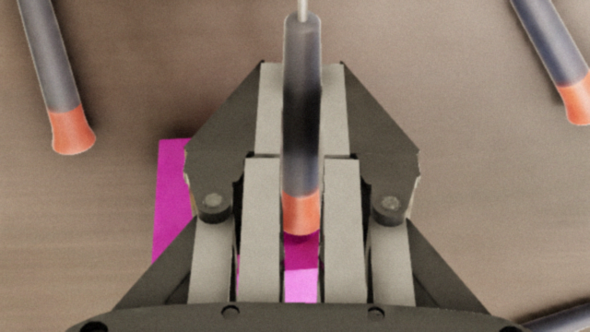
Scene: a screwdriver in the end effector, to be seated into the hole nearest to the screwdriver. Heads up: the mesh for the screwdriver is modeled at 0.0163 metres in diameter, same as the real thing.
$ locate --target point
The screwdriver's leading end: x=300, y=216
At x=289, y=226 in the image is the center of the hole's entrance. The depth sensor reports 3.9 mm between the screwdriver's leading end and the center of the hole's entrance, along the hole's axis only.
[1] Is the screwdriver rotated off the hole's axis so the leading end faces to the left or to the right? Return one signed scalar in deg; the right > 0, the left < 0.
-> +1
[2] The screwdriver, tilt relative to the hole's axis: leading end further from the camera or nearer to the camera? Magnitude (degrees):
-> further, 10°
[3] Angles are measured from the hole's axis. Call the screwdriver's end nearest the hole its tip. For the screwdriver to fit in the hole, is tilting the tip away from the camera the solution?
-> No
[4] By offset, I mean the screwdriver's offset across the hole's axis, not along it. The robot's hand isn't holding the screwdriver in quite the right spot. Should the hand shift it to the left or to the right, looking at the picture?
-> It should shift it to the left.
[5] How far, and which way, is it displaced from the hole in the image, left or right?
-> 3 mm right
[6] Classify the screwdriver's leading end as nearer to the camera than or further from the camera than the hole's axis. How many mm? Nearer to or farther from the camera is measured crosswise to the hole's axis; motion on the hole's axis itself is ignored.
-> 0 mm
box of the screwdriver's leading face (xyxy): [275, 196, 324, 236]
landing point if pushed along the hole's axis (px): x=299, y=225
